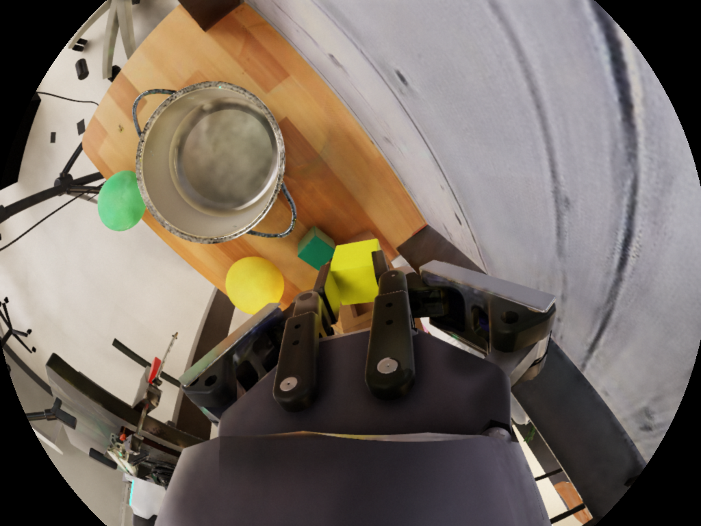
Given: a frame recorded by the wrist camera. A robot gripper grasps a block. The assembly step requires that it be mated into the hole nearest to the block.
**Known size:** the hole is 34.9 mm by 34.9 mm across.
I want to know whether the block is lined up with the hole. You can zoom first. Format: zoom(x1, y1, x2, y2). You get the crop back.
zoom(270, 200, 450, 380)
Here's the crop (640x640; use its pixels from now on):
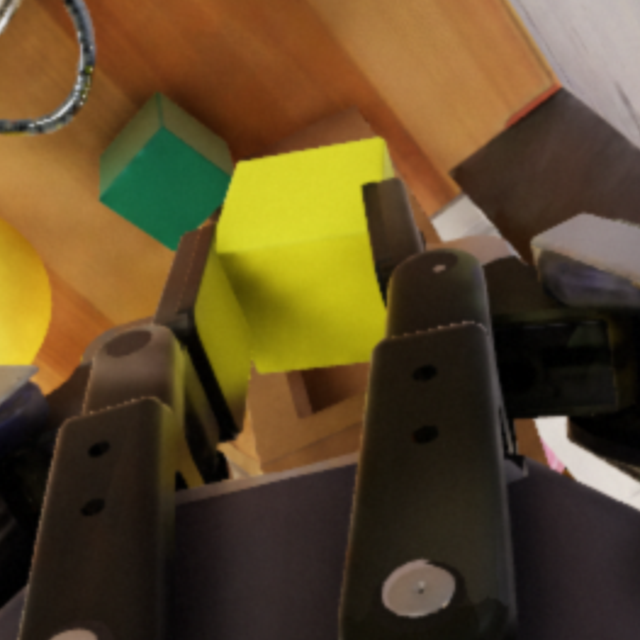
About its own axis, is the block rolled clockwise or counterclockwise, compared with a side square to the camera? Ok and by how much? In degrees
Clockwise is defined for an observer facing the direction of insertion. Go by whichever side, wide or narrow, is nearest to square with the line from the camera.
clockwise, 16°
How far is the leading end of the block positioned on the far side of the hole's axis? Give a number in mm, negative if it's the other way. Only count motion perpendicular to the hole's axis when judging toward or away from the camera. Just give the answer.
-14.4
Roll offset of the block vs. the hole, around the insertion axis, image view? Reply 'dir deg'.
cw 18
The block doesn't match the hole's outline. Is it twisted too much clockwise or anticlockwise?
clockwise
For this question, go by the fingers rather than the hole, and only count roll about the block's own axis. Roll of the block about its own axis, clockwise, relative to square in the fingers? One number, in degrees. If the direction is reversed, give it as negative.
10
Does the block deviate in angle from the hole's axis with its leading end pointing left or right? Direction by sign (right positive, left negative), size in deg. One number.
-7
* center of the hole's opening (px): (356, 334)
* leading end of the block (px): (340, 314)
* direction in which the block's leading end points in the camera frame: [0.27, 0.79, 0.55]
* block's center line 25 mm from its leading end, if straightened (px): (289, 215)
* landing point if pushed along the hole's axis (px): (372, 376)
